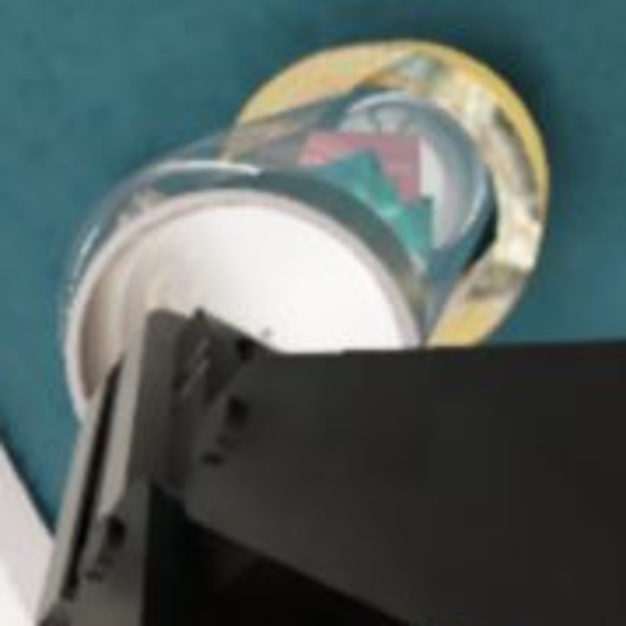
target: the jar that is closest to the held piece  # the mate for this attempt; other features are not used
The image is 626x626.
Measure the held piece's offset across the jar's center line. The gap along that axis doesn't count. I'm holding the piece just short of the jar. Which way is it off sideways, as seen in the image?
Right.
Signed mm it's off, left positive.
-14.2 mm
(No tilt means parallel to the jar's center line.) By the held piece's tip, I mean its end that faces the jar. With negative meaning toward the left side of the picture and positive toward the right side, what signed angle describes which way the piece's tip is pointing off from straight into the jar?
-3°
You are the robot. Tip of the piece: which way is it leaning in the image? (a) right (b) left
b
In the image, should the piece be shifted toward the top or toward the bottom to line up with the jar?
Toward the bottom
